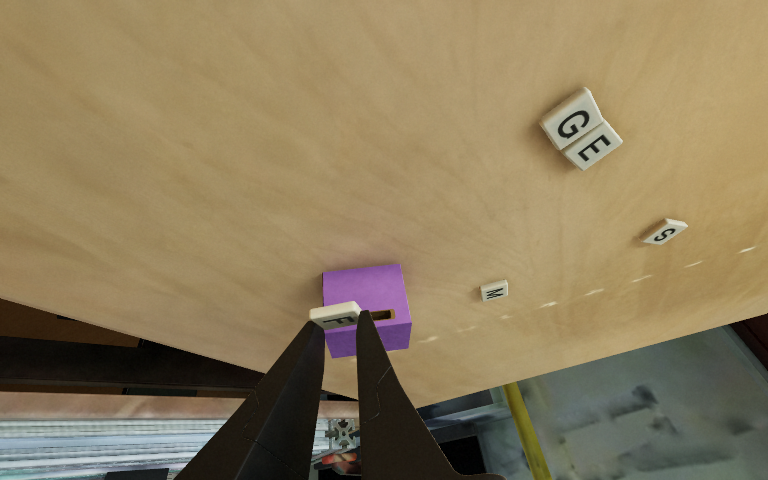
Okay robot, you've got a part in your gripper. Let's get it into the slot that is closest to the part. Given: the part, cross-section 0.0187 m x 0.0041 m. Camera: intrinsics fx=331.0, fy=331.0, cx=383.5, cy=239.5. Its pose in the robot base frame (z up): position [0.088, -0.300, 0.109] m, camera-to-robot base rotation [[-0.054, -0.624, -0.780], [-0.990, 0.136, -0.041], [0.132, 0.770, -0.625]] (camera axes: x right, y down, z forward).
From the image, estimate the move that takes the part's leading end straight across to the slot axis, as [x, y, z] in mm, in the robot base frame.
[-0.6, -12.5, -14.4]
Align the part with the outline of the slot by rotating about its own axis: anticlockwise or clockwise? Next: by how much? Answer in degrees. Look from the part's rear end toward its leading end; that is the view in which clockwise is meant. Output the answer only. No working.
Anticlockwise, 1°
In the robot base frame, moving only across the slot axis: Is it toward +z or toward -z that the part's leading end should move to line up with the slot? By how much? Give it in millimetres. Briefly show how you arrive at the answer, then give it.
Move to the right ≈ 13.0 mm, along [-0.05, -1.00, -0.04]
Move away from the viewer ≈ 13.9 mm, along [0.00, 0.04, -1.00]
z: 13.0 × -0.04 + 13.9 × -1.0 = -14.4 mm
Final answer: -z, 14.4 mm
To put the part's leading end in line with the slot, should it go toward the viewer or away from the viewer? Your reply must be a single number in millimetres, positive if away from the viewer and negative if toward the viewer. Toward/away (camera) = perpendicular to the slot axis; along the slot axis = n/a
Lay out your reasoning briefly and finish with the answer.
Leading end at (345, 322), slot at (372, 316)
Gap along the axis ≈ 26.9 mm
Pushed straight in, it lands at (350, 346)
Its miss has a component of 26.0 px toward the viewer
Scale that way ≈ 1.87 px/mm
Offset = 26.0 / 1.87 = 13.9 mm
Final answer: 13.9
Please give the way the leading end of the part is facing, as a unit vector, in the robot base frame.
[-0.98, -0.15, -0.15]
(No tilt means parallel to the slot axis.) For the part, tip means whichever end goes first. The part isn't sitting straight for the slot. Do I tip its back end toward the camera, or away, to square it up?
Away
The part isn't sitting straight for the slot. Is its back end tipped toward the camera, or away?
Toward
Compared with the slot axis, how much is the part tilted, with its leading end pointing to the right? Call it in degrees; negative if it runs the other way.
12
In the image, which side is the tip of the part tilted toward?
Right
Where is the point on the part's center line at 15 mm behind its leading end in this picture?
(334, 312)
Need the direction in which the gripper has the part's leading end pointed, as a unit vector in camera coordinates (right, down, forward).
[0.18, 0.47, 0.86]
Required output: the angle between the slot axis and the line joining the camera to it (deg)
26°
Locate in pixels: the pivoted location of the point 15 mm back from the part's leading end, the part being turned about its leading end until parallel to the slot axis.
(341, 305)
